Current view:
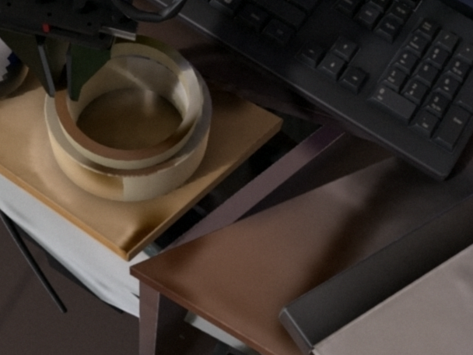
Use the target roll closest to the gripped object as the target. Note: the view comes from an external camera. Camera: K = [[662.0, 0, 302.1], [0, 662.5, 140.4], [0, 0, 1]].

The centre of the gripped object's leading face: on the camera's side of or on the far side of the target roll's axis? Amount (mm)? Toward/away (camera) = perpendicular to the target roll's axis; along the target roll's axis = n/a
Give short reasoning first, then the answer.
Bottom at (129, 104), target roll at (130, 104)
Gap along the axis ≈ 7.9 mm
Pushed straight on, it lands at (129, 111)
Its miss has a component of 7.0 px towards the camera
Scale that way ≈ 1.27 px/mm
Offset = 7.0 / 1.27 = 5.5 mm
Answer: Camera's side, 5.5 mm
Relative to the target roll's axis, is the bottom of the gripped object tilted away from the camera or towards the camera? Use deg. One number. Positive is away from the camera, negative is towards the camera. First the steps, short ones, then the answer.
Bottom at (129, 104)
10 mm back along its center line: (129, 98)
If it were straight, that would be at (129, 96)
The difference has a component of 1.6 px towards the camera
At about 1.3 px/mm, that's 1.6 / 1.3 = 1.2 mm
Its rear end leans asin(1.2 / 10) = 7° that way, so its bottom points away from the camera
Answer: 7
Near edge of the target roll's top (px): (132, 177)
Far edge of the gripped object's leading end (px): (128, 45)
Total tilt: 7°
